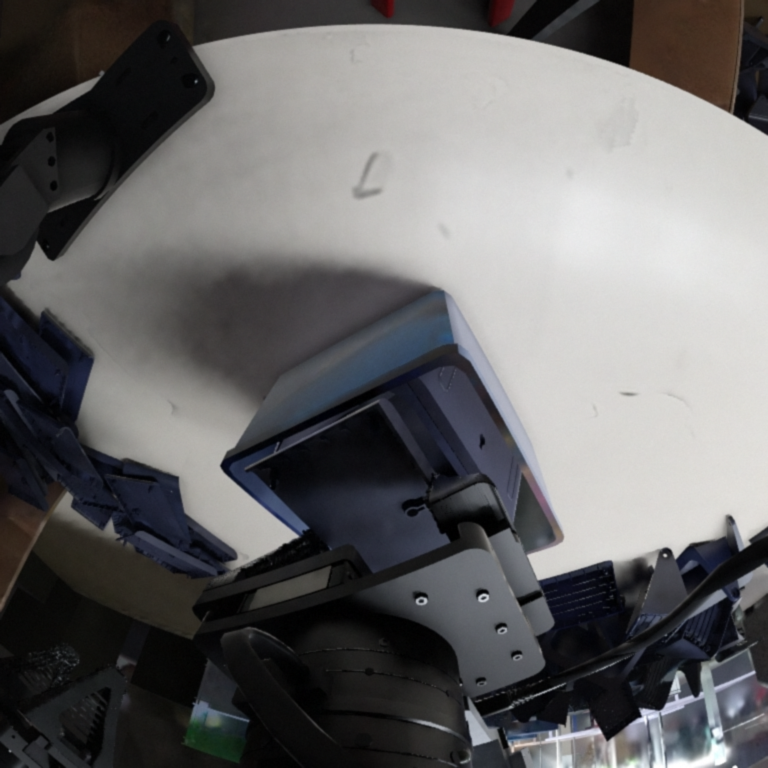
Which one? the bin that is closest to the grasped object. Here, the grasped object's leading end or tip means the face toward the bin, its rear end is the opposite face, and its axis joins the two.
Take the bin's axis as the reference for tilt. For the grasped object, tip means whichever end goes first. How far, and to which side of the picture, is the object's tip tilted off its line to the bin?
12° to the left
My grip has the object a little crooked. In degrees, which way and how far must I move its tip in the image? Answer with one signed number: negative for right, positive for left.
-12°
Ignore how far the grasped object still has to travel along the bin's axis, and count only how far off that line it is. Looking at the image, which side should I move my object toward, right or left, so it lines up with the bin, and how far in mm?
Right, 12.5 mm
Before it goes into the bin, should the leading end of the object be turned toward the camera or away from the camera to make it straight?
toward
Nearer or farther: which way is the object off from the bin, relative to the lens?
Nearer
